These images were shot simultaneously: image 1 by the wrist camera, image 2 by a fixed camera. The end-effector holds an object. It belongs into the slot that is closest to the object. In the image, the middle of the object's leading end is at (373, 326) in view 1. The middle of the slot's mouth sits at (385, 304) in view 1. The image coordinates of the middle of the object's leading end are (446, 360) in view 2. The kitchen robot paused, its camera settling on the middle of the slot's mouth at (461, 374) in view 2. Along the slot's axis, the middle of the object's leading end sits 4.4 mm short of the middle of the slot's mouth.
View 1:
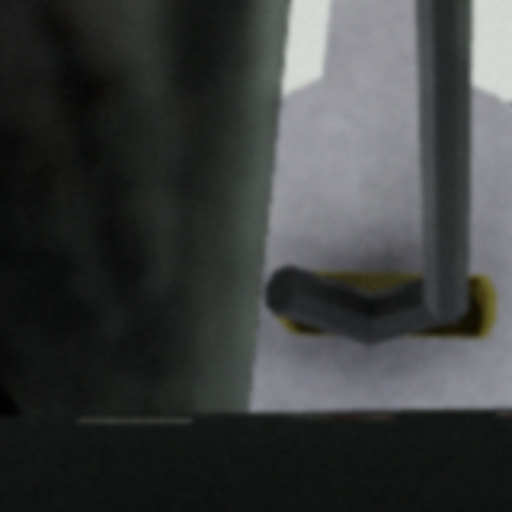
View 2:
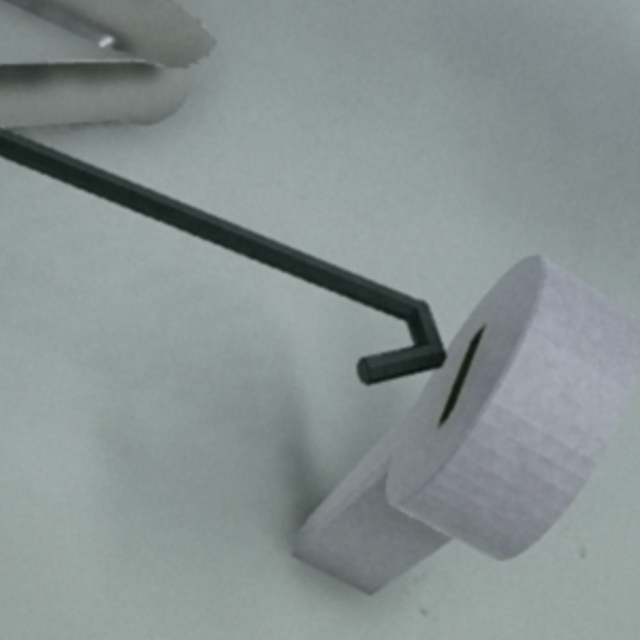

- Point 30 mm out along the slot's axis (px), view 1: (390, 254)
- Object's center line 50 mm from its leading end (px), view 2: (164, 246)
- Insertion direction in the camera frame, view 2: [0.81, 0.52, 0.28]
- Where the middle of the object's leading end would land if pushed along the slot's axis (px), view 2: (467, 372)
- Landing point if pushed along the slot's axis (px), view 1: (372, 332)

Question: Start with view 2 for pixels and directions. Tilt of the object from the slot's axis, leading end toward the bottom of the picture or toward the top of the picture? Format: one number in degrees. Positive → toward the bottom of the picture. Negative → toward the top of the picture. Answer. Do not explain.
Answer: -8

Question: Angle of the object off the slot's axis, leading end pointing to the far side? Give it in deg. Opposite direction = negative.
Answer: -6

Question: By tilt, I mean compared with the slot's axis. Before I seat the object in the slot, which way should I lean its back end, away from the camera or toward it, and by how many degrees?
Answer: Toward the camera, by 6 degrees.

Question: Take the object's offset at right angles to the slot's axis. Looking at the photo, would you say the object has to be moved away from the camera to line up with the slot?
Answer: Yes

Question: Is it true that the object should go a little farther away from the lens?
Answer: Yes

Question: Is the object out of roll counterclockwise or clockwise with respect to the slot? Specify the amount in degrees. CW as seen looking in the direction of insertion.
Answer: Counterclockwise, 3°

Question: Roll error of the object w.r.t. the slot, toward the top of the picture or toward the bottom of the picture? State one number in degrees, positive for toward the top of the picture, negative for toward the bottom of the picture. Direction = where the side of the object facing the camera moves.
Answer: 3

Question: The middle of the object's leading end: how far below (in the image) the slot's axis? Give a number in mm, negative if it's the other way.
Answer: -1

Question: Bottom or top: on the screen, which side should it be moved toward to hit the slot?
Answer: bottom

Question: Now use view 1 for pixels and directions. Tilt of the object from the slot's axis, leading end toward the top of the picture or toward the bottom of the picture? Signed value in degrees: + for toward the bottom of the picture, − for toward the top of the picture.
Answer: 10

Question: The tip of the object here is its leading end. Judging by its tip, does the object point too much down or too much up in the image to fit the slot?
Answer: down
